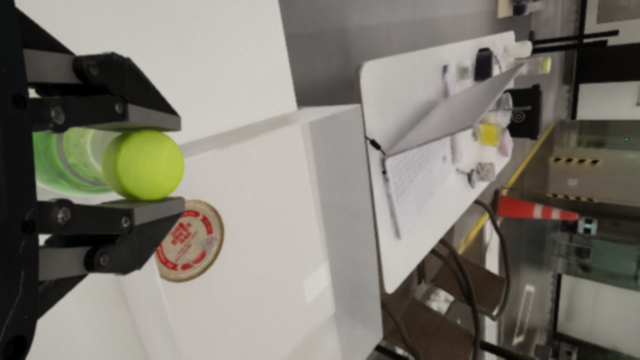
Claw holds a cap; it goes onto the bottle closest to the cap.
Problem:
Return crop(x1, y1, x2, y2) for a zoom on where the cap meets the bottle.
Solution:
crop(60, 70, 220, 230)
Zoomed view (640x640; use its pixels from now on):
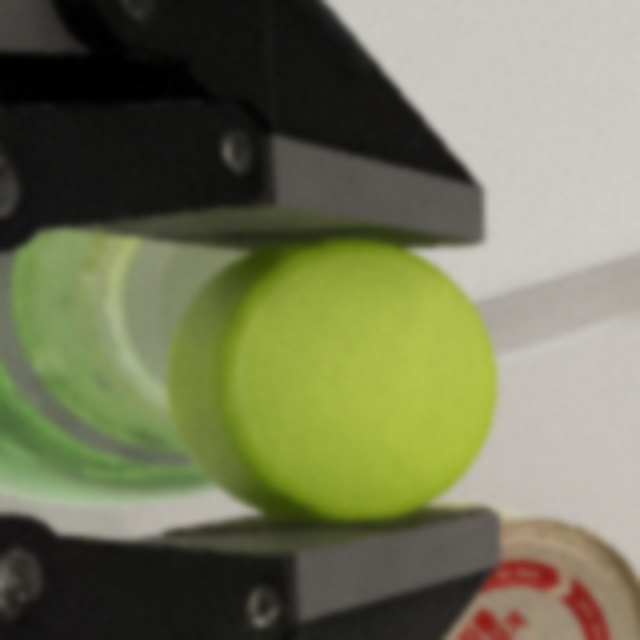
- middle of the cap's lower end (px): (317, 382)
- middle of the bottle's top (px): (283, 310)
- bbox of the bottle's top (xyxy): [157, 197, 395, 422]
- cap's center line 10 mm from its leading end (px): (363, 381)
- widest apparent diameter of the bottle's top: 238 px
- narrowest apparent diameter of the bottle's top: 224 px
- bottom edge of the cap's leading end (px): (301, 521)
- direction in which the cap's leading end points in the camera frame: [-0.79, -0.01, 0.62]
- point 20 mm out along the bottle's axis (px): (364, 320)
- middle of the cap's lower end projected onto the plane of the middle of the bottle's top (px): (268, 373)
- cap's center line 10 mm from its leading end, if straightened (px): (359, 390)
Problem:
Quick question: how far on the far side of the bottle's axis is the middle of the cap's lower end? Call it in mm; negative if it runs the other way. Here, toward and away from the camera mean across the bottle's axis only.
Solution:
-0.6
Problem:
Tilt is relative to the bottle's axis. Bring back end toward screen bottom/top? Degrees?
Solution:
Toward screen bottom, 6°
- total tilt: 6 degrees
